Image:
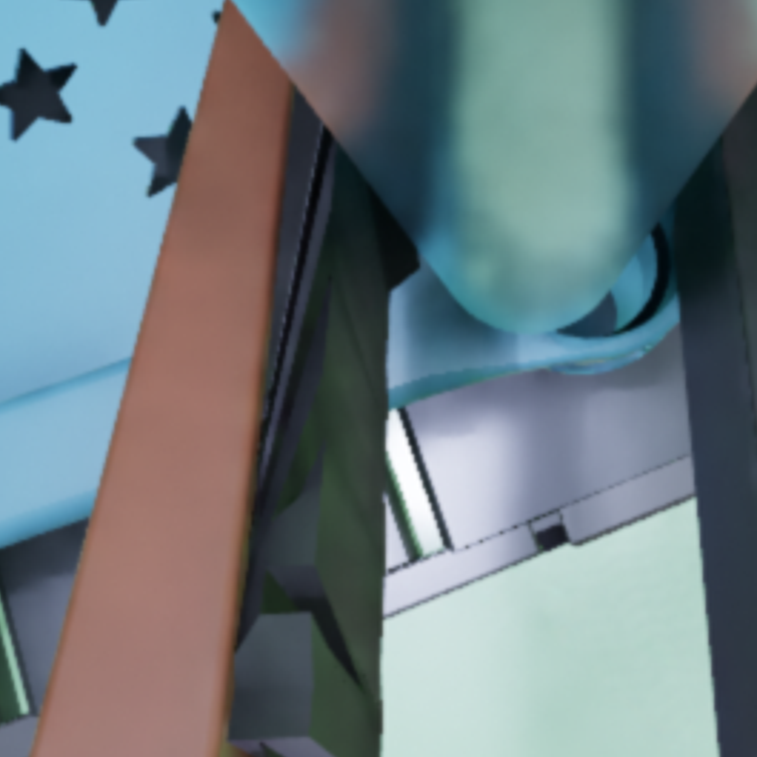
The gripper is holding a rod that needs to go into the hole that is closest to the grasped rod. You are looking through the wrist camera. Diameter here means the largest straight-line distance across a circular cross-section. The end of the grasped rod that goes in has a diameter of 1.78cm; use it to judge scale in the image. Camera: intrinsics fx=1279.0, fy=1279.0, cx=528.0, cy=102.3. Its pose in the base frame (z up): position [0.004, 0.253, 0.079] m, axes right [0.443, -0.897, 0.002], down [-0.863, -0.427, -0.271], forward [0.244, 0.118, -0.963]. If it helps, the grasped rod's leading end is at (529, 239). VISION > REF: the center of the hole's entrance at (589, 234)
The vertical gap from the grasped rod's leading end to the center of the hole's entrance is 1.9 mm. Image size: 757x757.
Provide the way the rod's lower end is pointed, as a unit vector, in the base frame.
[0.02, 0.00, -1.00]
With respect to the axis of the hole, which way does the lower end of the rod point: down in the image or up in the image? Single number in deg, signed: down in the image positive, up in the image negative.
-1
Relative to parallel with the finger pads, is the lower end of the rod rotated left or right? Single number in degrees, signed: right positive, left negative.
-1
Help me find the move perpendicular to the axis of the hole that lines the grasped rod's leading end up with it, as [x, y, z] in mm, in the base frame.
[3.3, -4.8, 0.0]
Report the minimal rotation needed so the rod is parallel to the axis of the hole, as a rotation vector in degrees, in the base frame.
[0, 1, 0]
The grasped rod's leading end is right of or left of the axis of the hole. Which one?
Left
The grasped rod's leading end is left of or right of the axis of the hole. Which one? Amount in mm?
Left, 5.7 mm
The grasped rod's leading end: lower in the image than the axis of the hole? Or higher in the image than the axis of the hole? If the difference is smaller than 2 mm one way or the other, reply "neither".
neither
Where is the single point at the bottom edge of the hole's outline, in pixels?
(591, 338)
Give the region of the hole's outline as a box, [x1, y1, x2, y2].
[487, 135, 691, 337]
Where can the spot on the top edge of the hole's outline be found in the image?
(588, 134)
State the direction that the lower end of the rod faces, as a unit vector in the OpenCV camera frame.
[0.00, 0.25, 0.97]
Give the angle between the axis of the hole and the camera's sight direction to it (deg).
10 degrees
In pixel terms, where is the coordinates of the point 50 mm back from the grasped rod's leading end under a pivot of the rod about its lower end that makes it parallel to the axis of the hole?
(531, 88)
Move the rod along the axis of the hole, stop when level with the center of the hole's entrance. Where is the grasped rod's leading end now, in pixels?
(529, 242)
